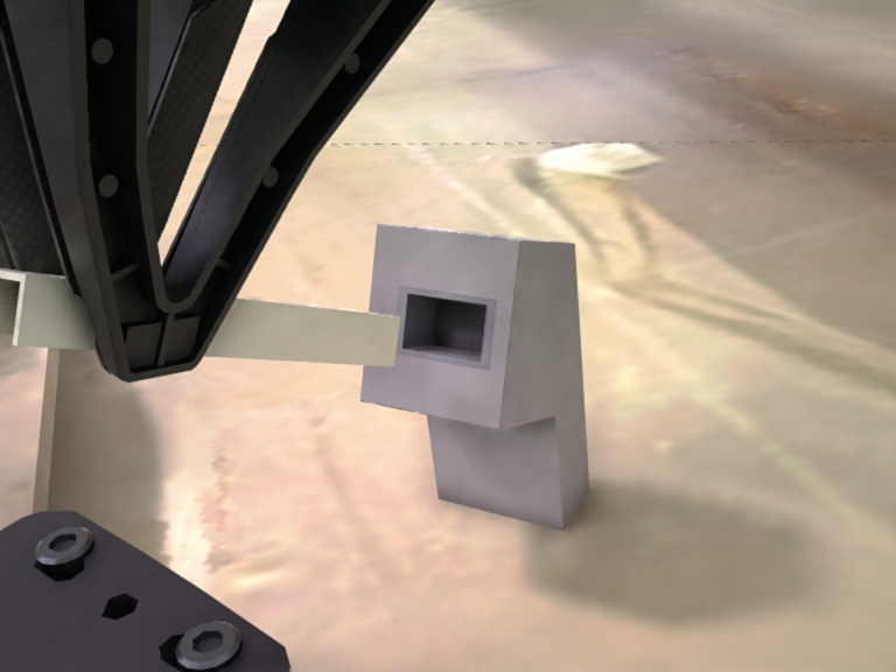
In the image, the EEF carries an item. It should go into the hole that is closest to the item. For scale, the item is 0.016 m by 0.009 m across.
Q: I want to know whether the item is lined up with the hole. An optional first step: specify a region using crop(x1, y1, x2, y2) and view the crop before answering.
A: crop(190, 100, 600, 510)
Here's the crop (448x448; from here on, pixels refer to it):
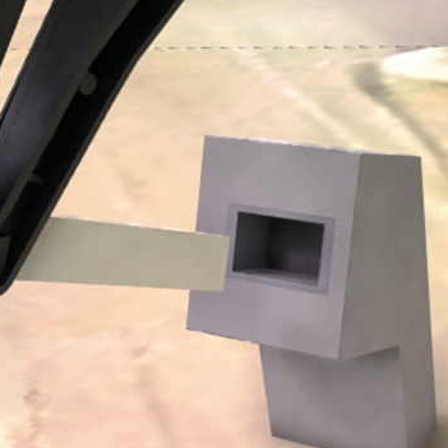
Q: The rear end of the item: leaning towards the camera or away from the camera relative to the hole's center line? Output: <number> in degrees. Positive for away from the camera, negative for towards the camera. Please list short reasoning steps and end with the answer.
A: Leading end at (189, 257)
30 mm back along its center line: (56, 246)
If it were straight, that would be at (76, 268)
The difference has a component of 19.0 px away from the camera
At about 5.4 px/mm, that's 19.0 / 5.4 = 3.5 mm
Its rear end leans asin(3.5 / 30) = 7° that way, so its leading end points towards the camera
So: +7
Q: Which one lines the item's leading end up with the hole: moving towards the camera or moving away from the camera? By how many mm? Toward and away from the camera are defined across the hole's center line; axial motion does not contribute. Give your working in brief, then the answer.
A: Leading end at (189, 257), hole at (277, 248)
Gap along the axis ≈ 29.5 mm
Pushed straight in, it lands at (276, 250)
Its miss has a component of 0.9 px away from the camera
Scale that way ≈ 4.66 px/mm
Offset = 0.9 / 4.66 = 0.2 mm
So: towards, 0.2 mm
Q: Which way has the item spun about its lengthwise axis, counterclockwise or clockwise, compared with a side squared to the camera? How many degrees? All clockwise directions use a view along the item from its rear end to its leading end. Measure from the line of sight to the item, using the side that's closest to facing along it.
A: clockwise, 4°
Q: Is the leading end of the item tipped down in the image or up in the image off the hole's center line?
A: down
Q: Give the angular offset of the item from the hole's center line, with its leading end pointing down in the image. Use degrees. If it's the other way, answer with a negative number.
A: +7
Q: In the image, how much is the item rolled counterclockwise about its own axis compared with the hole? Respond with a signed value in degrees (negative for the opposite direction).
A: +1
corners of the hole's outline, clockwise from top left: (237, 211), (324, 223), (317, 286), (231, 271)
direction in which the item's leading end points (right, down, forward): [0.59, 0.06, 0.80]
